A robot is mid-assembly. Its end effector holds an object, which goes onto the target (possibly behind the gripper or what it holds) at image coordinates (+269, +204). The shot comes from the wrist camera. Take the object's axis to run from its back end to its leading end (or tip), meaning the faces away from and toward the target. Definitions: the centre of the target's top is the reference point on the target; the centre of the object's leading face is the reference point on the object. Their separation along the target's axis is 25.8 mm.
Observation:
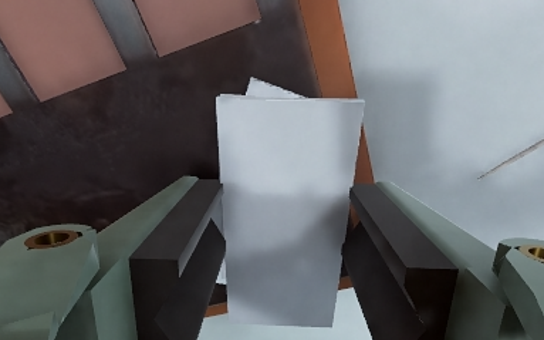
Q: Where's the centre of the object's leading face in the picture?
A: (284, 229)
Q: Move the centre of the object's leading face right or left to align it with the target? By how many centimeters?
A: Left, 0.52 cm
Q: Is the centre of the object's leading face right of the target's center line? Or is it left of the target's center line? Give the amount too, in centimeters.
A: Right, 0.52 cm
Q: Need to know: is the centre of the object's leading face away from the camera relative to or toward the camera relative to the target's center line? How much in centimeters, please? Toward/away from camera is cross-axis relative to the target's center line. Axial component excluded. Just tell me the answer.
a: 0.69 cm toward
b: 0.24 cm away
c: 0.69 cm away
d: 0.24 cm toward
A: a
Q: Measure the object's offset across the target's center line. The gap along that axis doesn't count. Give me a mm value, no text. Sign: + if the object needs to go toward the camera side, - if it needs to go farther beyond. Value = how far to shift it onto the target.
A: -6.9
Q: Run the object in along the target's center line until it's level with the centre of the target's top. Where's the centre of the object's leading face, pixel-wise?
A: (284, 187)
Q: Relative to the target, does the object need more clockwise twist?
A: Yes.
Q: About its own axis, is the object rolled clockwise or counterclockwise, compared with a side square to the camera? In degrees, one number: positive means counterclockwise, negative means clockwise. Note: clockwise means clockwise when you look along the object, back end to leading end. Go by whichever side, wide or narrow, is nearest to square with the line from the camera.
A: -2.2
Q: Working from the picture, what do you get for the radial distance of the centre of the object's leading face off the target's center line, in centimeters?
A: 0.87 cm
